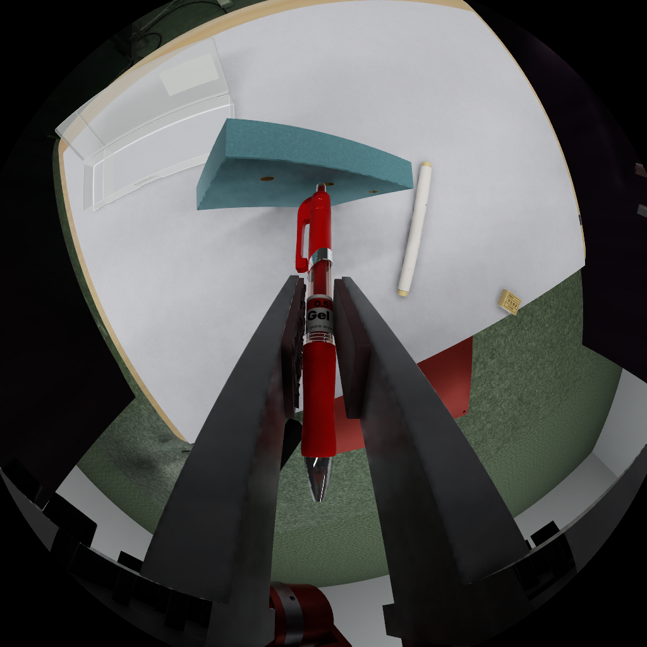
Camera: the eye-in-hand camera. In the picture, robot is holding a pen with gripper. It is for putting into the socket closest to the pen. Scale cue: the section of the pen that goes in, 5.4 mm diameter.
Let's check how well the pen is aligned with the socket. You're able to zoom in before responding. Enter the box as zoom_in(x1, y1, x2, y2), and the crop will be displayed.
zoom_in(270, 140, 370, 240)
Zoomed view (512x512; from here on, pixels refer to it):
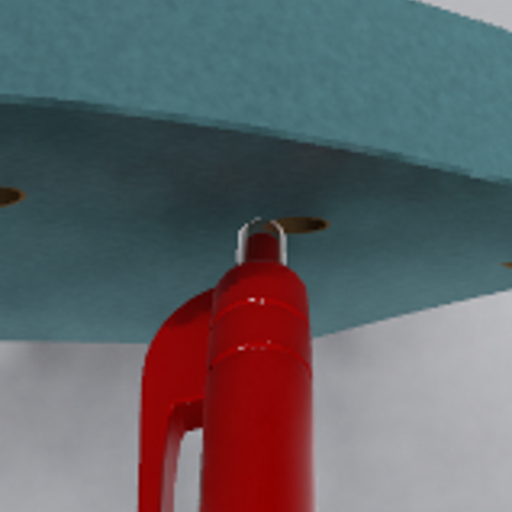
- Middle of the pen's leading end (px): (261, 232)
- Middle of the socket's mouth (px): (296, 225)
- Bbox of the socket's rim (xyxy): [266, 218, 326, 233]
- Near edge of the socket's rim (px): (296, 218)
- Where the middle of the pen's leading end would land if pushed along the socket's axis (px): (260, 219)
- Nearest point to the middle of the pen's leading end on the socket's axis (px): (296, 238)

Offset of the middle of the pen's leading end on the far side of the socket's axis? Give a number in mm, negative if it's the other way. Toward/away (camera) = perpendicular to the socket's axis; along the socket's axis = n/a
-4

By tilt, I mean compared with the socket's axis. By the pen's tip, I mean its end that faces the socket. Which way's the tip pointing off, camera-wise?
Away from the camera.

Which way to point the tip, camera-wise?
Toward the camera.
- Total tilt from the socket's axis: 41 degrees
